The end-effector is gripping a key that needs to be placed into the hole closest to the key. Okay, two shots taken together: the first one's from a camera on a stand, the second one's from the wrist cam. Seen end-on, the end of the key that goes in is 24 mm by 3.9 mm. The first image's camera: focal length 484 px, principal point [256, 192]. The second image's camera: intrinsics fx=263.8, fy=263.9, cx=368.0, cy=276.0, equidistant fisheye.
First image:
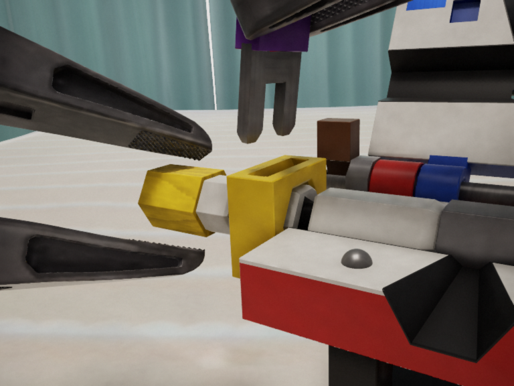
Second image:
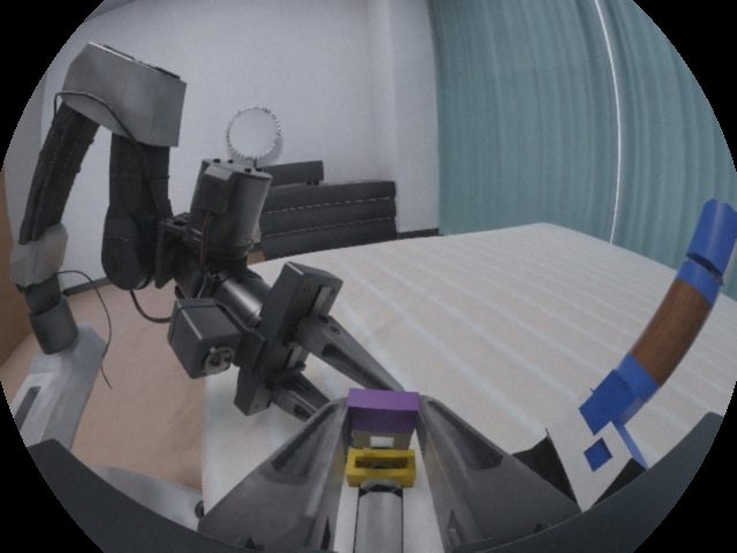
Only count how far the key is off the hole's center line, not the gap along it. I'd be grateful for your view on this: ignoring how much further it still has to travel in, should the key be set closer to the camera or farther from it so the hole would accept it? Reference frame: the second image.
closer
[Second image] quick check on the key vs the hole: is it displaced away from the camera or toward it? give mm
away from the camera, 4.3 mm
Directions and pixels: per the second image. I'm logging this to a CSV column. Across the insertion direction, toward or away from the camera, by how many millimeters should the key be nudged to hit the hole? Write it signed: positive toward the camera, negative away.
4.3
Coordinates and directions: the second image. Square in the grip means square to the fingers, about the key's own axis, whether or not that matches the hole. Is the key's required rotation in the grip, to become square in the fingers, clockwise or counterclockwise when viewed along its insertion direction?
Counterclockwise
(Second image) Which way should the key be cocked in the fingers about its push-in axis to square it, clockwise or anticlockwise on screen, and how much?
anticlockwise, 6°
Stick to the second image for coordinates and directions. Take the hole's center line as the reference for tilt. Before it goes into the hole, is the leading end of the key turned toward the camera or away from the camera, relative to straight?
away
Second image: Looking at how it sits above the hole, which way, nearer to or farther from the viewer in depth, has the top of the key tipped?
Toward the viewer
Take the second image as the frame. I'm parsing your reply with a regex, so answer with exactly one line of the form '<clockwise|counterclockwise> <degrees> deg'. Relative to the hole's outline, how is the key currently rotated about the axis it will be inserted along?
clockwise 4 deg
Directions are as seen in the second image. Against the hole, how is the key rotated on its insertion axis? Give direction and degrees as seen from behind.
Clockwise 4°
